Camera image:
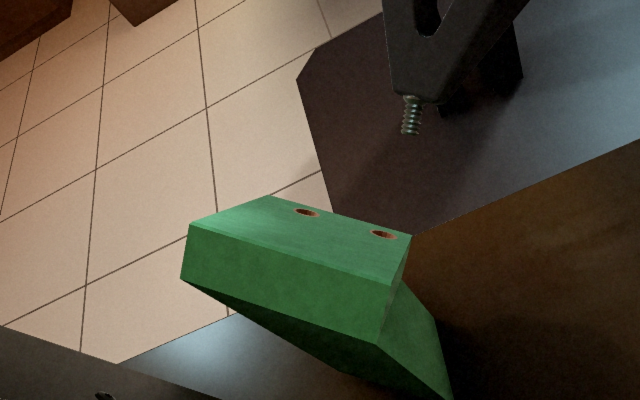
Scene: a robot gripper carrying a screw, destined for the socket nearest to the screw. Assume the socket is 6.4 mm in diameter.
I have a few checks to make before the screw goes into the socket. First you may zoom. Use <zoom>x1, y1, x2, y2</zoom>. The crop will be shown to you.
<zoom>280, 100, 500, 320</zoom>
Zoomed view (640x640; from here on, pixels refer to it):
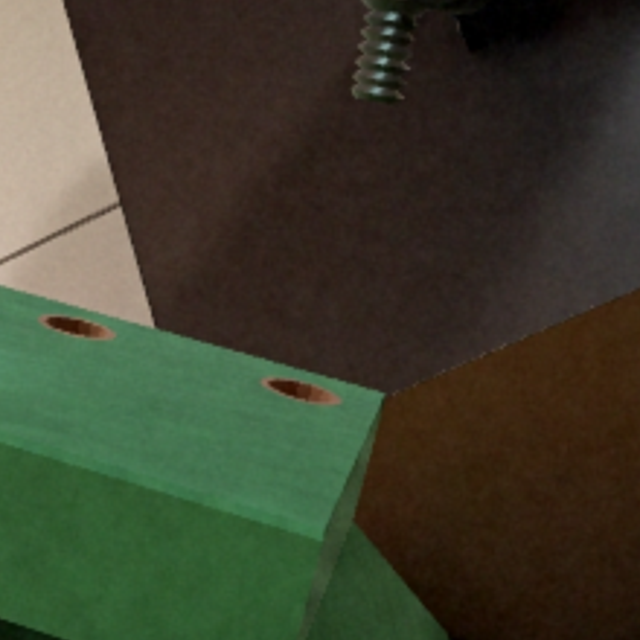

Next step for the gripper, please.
Tilt the screw's tail end 3° to the right, pivoting on its leading end. Move the screw 0.42 cm away from the viewer. Then slide it straight in.
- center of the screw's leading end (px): (375, 101)
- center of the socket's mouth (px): (301, 390)
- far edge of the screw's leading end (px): (375, 101)
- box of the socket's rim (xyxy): [267, 379, 334, 402]
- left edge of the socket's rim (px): (268, 382)
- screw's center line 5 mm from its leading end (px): (386, 45)
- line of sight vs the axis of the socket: 76°
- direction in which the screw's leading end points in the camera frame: [-0.17, 0.97, 0.16]
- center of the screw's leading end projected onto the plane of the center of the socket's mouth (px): (298, 400)
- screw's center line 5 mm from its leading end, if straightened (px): (389, 46)
